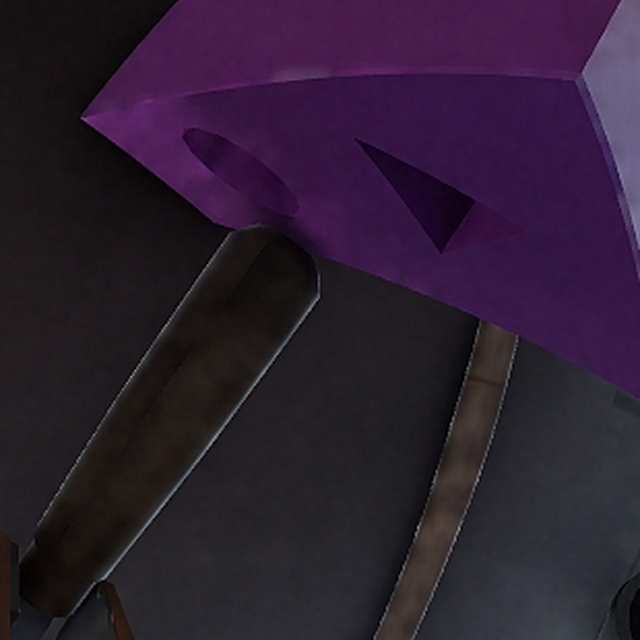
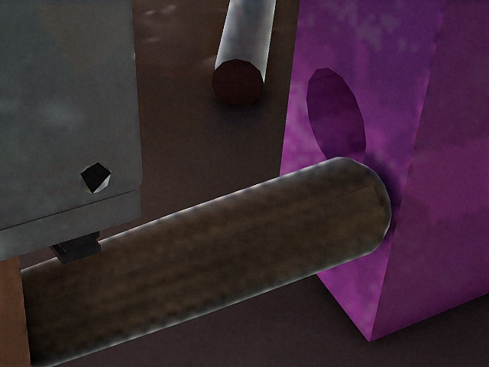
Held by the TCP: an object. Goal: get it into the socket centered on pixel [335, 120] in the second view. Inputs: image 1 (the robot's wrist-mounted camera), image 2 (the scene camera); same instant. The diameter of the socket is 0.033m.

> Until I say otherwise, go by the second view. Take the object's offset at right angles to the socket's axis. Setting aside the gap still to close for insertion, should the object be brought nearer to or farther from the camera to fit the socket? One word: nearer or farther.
farther
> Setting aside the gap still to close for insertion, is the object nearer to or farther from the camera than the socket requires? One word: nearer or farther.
nearer
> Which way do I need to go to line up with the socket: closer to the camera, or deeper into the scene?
Deeper into the scene.
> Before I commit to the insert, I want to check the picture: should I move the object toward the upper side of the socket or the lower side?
Move it toward the upper side in the picture.
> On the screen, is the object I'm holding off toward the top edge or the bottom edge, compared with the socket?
bottom
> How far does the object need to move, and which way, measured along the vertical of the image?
25 mm toward the top
